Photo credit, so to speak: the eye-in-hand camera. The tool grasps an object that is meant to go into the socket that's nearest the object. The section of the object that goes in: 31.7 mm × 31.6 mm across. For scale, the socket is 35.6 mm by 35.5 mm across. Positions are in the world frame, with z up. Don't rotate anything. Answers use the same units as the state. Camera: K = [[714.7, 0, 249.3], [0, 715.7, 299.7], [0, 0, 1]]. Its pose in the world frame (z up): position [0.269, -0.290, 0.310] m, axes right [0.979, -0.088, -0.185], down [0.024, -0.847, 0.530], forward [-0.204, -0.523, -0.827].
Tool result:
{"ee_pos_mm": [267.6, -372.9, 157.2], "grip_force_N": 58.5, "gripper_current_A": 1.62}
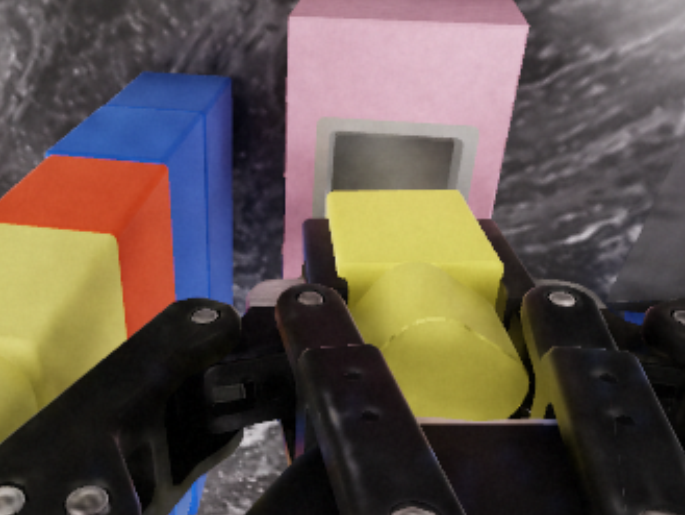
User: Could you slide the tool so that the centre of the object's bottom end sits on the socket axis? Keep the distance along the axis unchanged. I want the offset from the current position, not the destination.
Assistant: [-0.7, 1.5, 0.0]
